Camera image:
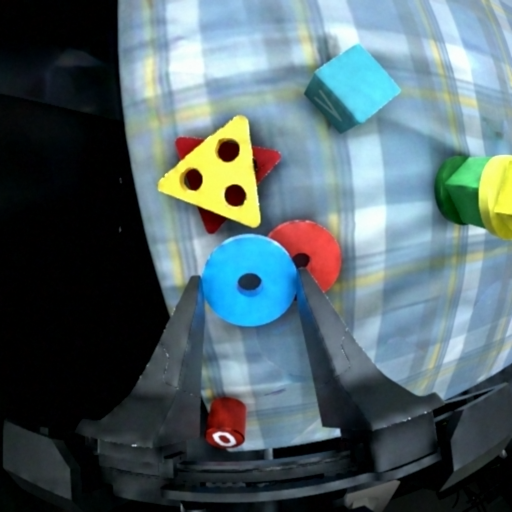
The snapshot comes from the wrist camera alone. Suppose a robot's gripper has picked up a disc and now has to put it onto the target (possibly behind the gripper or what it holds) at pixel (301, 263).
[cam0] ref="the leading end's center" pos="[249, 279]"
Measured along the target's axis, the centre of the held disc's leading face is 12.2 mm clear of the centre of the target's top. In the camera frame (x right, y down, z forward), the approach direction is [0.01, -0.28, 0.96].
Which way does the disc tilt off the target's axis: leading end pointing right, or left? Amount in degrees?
Left, 3 degrees
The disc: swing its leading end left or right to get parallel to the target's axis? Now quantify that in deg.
Right, 3 degrees
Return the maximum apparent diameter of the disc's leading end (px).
91 px
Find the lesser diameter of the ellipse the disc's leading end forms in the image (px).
84 px
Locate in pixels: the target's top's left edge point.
[259, 271]
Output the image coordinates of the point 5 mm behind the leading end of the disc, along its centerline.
[249, 283]
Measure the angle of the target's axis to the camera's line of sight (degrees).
20 degrees
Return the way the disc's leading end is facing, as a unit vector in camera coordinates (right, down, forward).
[-0.05, -0.28, 0.96]
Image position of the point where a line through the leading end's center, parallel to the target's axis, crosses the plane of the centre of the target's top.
[250, 270]
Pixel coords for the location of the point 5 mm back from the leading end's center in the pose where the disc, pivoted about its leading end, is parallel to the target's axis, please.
[249, 282]
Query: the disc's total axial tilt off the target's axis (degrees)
4 degrees
